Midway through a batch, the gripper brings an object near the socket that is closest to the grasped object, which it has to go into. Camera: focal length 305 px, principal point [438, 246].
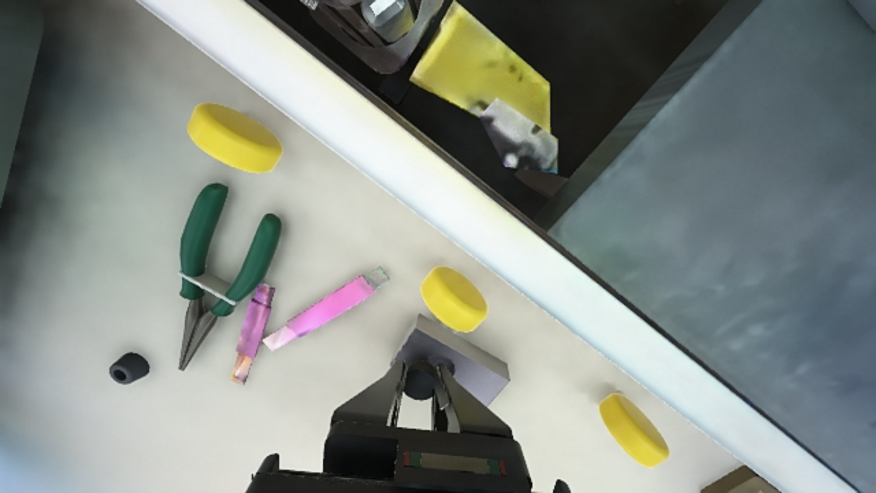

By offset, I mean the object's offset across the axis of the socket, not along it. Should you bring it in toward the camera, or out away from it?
In toward the camera
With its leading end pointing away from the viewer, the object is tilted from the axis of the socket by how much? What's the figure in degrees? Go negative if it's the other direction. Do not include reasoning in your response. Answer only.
0
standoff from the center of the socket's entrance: 0.3 cm
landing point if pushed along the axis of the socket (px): [422, 368]
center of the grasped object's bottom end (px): [421, 371]
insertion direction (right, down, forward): [0.09, -0.31, 0.95]
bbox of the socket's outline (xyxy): [421, 355, 455, 383]
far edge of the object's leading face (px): [420, 383]
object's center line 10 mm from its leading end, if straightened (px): [419, 383]
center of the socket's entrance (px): [438, 369]
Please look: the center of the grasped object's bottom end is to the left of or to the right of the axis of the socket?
left
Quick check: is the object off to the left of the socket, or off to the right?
It's off to the left.
